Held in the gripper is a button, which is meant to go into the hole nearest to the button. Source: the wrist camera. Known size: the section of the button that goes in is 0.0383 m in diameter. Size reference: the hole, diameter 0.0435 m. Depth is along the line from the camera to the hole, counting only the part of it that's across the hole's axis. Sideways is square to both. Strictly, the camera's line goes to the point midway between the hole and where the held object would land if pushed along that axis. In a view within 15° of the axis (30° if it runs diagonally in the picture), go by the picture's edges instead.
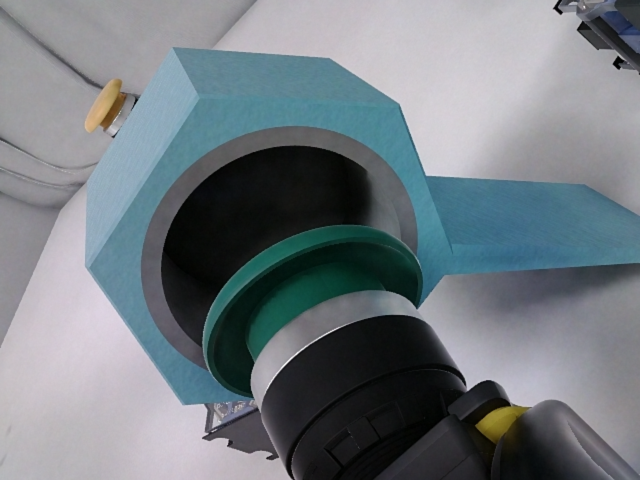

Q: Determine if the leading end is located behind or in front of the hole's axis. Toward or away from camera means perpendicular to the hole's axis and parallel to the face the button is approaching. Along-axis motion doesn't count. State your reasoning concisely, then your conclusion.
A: Leading end at [305, 299], hole at [286, 263]
Gap along the axis ≈ 9.1 mm
Pushed straight in, it lands at [292, 274]
Its miss has a component of 12.2 px away from the viewer
Scale that way ≈ 4.85 px/mm
Offset = 12.2 / 4.85 = 2.5 mm
So: behind
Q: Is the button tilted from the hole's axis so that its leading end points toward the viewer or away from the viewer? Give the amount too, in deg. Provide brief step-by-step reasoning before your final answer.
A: If it were straight, the button would be seen about 33° from end-on
It's seen about 53° from end-on
Its tail end leans 53 - 33 = 20° away from the viewer, so its leading end points toward the viewer
So: 20 degrees toward
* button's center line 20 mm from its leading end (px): [355, 393]
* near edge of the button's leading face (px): [272, 237]
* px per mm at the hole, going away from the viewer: 4.9
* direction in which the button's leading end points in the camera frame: [-0.39, -0.65, 0.65]
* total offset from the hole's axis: 2.5 mm
